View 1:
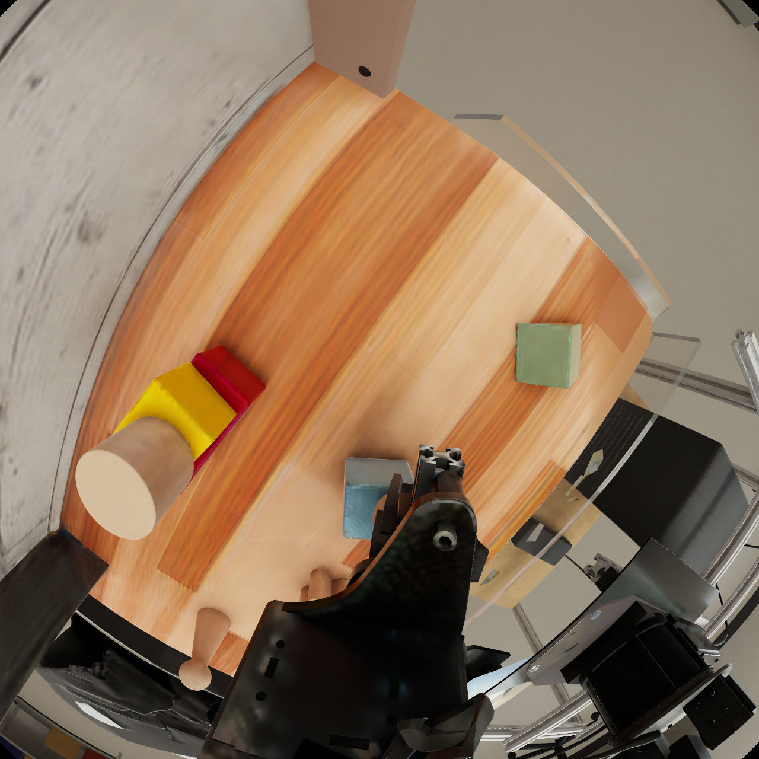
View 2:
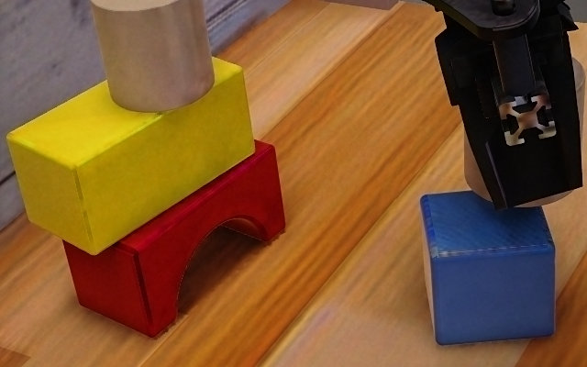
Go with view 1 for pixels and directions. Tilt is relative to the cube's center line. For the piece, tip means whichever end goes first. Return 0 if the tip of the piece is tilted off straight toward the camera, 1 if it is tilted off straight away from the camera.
0
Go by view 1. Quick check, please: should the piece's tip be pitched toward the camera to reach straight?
No
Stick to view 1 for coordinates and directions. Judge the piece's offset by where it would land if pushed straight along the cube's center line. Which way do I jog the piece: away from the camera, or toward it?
away
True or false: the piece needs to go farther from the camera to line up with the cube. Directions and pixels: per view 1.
True
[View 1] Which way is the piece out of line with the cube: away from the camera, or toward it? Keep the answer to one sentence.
It is out of line toward the camera.
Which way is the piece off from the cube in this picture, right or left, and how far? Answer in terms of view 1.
Right, 12 mm
